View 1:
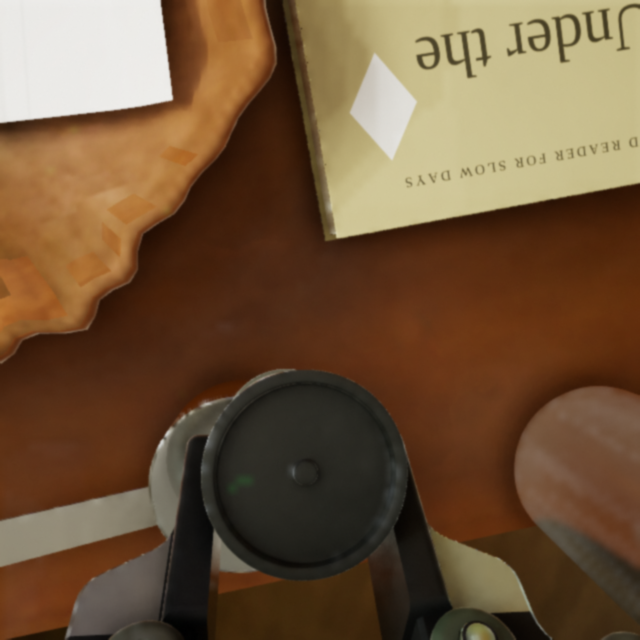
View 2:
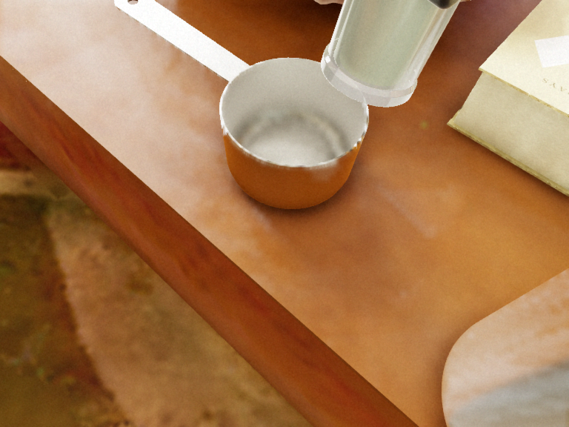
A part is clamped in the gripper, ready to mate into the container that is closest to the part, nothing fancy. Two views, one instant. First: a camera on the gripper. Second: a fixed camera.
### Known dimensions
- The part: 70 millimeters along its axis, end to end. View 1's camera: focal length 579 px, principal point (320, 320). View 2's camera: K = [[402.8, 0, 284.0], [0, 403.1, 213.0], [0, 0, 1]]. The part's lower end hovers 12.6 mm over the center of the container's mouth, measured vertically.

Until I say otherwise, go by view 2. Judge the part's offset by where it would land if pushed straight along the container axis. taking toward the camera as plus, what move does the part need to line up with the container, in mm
+7.8 mm
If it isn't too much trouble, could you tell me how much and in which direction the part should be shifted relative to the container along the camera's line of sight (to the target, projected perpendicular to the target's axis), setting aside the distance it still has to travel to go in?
7.8 mm toward the camera
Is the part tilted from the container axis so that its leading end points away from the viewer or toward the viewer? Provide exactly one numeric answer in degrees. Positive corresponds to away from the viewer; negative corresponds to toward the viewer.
-9
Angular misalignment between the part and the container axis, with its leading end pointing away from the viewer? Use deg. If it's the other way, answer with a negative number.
-9
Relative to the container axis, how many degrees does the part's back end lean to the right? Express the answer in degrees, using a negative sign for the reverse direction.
8
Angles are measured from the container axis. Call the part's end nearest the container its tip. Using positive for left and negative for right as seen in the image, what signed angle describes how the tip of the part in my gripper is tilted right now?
8°
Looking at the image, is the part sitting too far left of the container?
No
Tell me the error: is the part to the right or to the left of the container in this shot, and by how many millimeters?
To the right, 22.7 millimeters
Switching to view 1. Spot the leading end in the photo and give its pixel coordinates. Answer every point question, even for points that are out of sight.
(285, 430)
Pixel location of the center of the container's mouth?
(242, 486)
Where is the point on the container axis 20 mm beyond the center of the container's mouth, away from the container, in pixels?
(239, 516)
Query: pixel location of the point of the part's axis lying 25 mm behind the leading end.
(290, 440)
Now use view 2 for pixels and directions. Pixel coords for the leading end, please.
(366, 76)
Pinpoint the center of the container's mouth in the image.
(294, 106)
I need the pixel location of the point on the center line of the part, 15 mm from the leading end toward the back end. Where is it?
(384, 35)
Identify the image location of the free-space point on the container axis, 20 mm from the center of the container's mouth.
(299, 61)
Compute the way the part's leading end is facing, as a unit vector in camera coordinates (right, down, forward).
[-0.22, 0.60, 0.77]
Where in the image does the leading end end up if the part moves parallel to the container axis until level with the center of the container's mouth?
(358, 103)
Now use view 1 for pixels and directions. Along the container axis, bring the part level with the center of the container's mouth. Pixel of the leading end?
(283, 417)
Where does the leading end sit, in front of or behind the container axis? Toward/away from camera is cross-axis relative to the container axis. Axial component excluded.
In front
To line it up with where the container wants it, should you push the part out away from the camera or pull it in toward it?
Push out
